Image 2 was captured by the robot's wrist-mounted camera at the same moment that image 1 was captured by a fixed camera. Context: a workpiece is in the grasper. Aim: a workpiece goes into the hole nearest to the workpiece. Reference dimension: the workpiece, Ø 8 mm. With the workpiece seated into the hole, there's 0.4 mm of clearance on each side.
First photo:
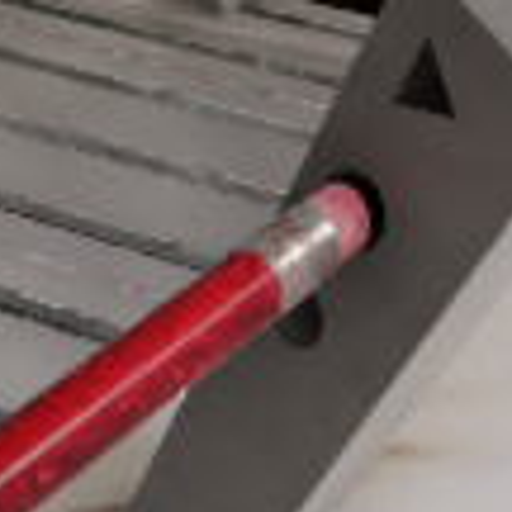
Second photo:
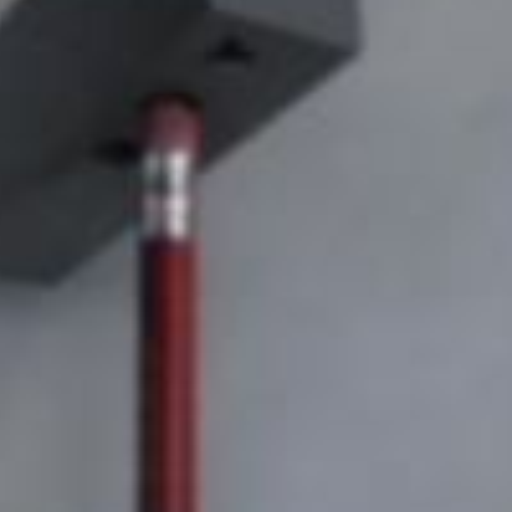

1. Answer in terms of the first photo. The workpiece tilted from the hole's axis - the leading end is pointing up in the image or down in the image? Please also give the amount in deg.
up, 1°
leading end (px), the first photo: [347, 214]
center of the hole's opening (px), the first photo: [352, 212]
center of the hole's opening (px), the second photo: [169, 106]
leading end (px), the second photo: [168, 112]
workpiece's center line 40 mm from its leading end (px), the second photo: [166, 398]
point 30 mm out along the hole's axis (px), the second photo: [170, 312]
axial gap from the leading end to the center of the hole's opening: 0.9 mm
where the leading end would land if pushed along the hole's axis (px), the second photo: [168, 106]
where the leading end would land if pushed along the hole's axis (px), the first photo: [351, 211]
